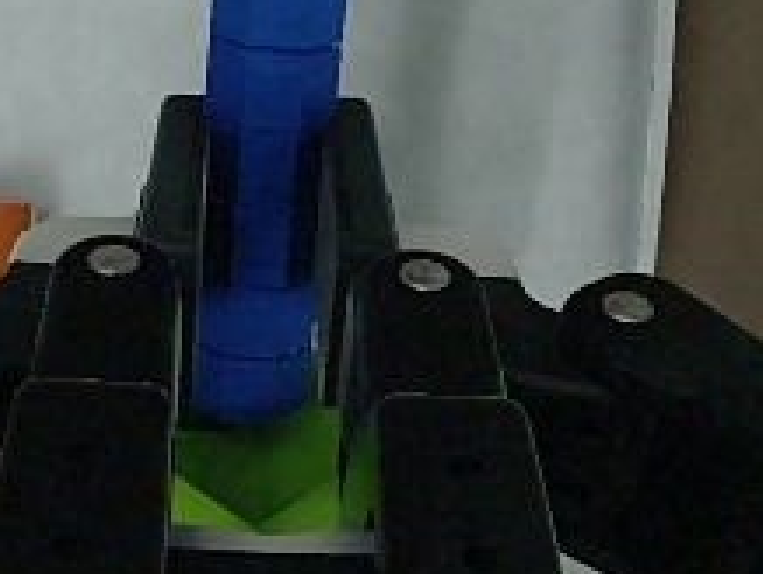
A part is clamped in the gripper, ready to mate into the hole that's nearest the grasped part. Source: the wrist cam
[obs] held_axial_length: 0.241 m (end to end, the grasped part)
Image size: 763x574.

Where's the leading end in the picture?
(245, 393)

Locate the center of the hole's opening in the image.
(201, 391)

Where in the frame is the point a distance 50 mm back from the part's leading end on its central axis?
(275, 35)

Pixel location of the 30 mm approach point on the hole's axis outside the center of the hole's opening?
(210, 195)

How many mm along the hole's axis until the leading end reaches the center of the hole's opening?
1.3 mm

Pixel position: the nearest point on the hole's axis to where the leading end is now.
(202, 383)

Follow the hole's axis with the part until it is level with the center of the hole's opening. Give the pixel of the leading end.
(244, 401)

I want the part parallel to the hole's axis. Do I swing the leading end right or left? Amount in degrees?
Right, 1 degree

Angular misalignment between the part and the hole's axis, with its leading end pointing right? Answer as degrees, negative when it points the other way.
-1

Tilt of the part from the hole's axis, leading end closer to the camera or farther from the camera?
Closer

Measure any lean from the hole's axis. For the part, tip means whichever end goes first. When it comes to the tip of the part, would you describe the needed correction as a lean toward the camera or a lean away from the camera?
Away

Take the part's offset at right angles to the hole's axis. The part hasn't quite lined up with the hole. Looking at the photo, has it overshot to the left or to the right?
It has overshot to the right.

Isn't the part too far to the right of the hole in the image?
Yes
